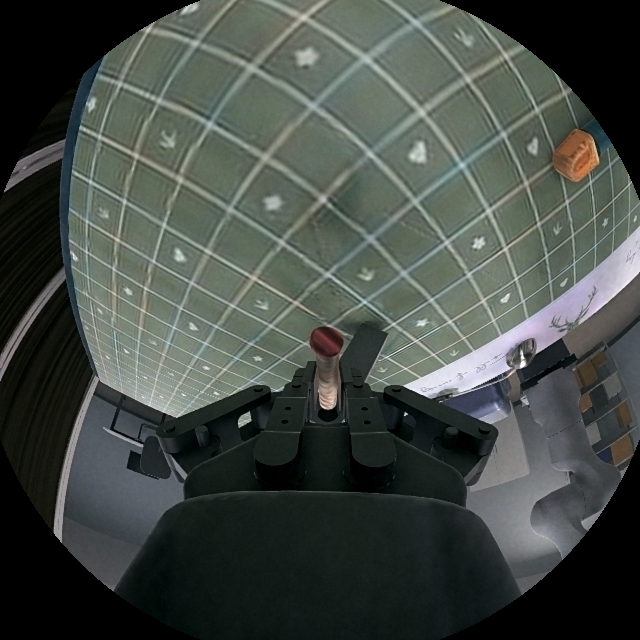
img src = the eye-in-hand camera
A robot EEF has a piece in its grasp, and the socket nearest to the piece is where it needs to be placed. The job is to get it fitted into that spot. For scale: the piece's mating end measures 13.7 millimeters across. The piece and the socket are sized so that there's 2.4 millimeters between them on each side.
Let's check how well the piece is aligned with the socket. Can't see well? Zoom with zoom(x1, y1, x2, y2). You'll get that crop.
zoom(260, 360, 360, 460)
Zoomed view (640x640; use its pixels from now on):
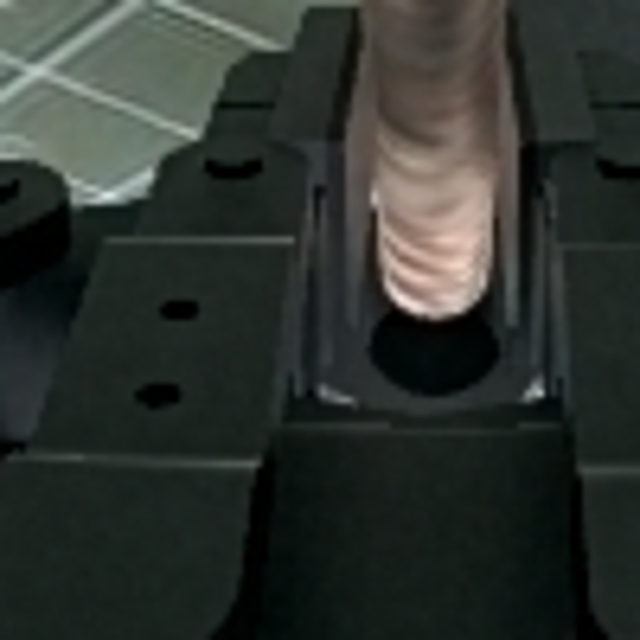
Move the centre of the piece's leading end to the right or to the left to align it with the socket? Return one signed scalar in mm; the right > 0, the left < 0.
0.3
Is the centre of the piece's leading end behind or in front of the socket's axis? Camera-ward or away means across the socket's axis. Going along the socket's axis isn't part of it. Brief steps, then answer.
Leading end at [435, 271], socket at [434, 331]
Gap along the axis ≈ 8.4 mm
Pushed straight in, it lands at [434, 294]
Its miss has a component of 37.4 px away from the viewer
Scale that way ≈ 6.97 px/mm
Offset = 37.4 / 6.97 = 5.4 mm
So: Behind
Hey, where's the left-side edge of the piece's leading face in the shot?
[381, 268]
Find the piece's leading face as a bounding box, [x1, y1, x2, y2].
[381, 223, 489, 320]
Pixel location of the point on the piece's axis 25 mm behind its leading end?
[435, 181]
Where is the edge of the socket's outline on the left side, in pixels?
[363, 327]
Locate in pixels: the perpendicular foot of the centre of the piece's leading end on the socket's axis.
[435, 309]
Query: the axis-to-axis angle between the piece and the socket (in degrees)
3 degrees
